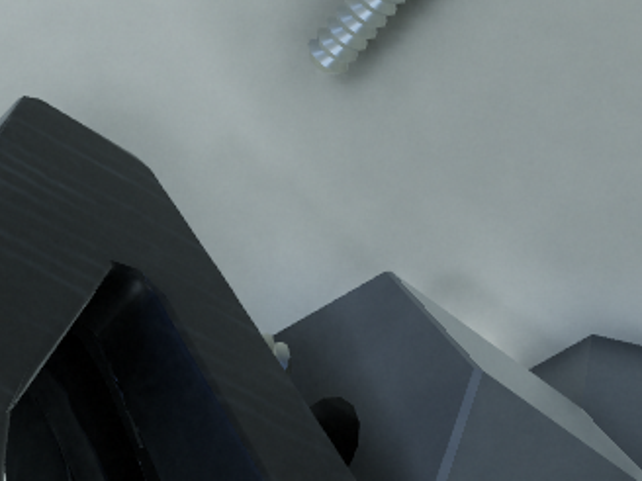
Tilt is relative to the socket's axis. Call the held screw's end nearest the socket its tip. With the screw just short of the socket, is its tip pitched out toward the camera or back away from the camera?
Out toward the camera

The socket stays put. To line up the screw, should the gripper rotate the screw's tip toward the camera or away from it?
Rotate the tip 5° away from the camera.

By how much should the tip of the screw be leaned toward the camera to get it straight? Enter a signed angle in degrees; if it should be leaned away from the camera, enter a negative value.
-5°

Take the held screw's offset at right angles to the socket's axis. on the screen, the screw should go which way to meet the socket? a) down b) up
a

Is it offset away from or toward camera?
Away

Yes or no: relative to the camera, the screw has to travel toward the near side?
Yes
